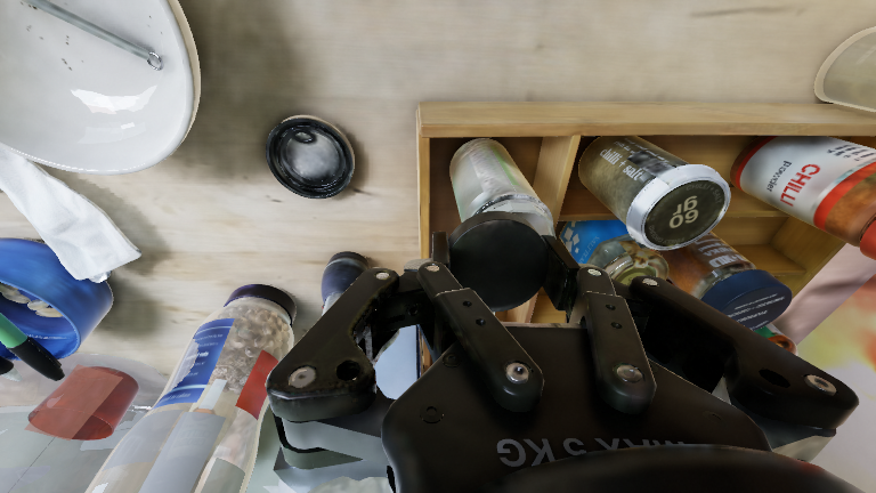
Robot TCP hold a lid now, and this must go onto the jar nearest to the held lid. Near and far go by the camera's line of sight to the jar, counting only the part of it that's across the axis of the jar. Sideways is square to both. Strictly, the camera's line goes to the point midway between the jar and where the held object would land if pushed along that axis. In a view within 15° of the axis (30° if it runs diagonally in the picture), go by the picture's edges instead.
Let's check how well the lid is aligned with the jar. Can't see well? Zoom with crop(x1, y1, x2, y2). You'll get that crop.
crop(410, 150, 620, 360)
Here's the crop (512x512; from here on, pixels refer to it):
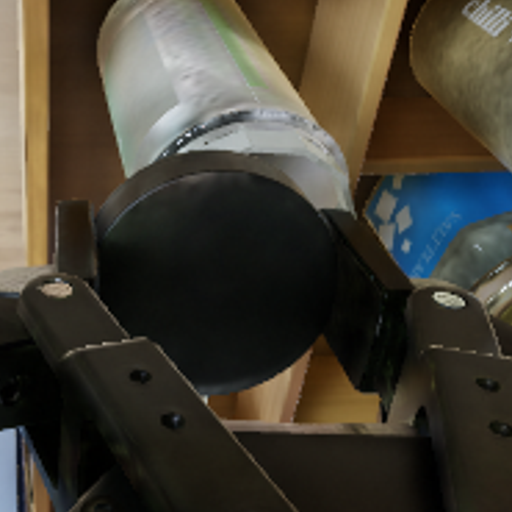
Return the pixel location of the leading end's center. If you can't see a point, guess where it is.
(202, 264)
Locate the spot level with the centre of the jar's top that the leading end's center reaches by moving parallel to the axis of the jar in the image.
(196, 246)
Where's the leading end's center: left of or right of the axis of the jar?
Left
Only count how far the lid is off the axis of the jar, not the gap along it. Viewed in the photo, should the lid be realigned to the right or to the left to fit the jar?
Right
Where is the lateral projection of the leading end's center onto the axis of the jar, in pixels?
(261, 252)
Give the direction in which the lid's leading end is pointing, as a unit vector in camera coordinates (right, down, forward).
[-0.03, -0.41, 0.91]
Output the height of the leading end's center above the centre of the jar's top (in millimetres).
6 mm
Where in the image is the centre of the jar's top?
(253, 235)
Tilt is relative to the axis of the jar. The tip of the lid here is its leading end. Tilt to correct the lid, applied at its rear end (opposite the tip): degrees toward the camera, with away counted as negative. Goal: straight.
-12.0°
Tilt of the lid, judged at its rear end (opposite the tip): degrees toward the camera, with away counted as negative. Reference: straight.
12.0°
